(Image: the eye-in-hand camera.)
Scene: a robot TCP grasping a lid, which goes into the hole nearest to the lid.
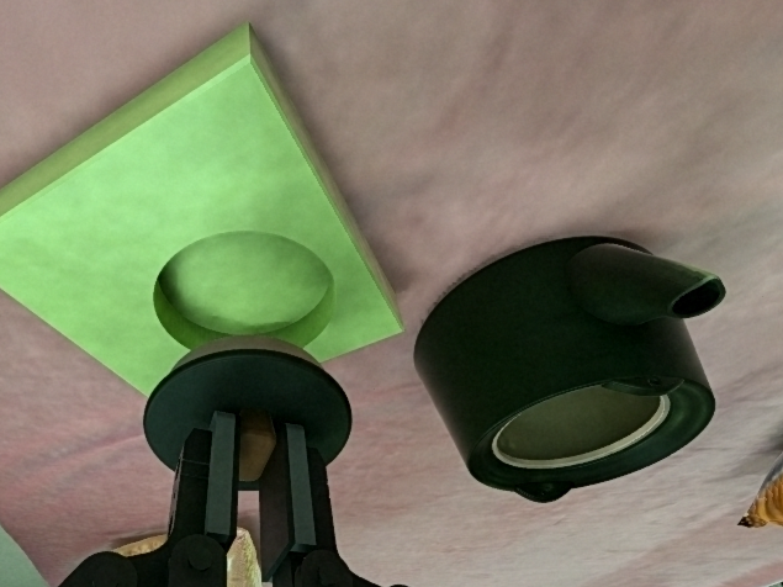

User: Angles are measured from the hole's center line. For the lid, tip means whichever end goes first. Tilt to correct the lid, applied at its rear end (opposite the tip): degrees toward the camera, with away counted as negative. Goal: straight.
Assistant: -9°
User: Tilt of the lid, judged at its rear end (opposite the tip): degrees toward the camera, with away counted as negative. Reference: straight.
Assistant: 9°
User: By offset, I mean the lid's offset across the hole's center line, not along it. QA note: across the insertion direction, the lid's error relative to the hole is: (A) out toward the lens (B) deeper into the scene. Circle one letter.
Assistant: B
